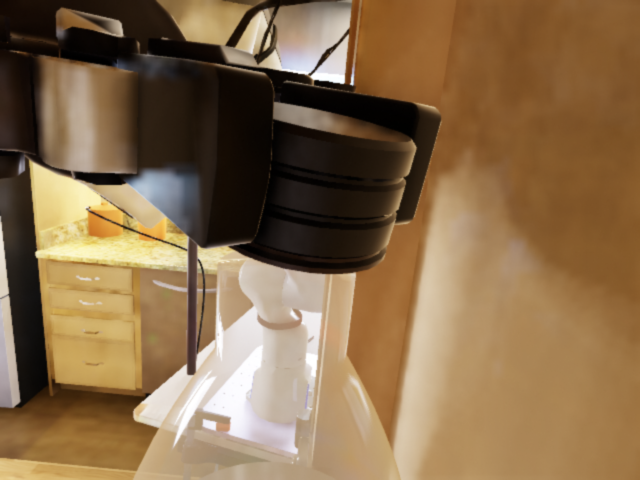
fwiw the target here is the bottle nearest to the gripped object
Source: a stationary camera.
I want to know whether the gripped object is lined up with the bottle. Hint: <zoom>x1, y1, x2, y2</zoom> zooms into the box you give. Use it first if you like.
<zoom>180, 70, 480, 370</zoom>
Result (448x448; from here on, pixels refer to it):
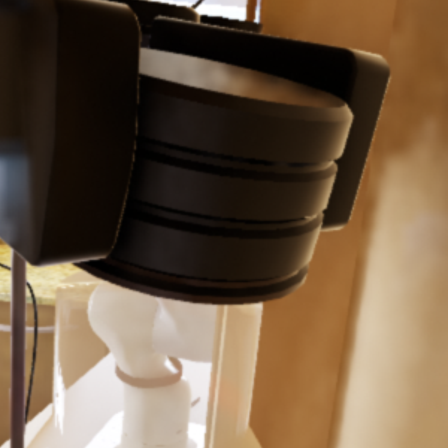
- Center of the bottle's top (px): [161, 292]
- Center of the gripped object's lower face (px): [178, 241]
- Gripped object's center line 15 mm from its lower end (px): [204, 110]
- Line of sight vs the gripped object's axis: 68°
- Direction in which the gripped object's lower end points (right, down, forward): [-0.20, 0.90, 0.38]
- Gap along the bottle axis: 7.4 mm
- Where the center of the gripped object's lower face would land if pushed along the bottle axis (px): [173, 303]
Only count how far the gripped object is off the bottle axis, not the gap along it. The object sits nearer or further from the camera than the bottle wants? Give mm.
Nearer, 3.9 mm.
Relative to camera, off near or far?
Near
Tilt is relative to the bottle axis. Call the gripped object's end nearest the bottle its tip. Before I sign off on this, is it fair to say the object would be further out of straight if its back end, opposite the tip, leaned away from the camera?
No
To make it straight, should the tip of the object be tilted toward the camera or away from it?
The tip should be tilted 8° toward the camera.
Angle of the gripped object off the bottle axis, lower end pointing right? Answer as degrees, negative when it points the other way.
-6
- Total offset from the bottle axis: 4.2 mm
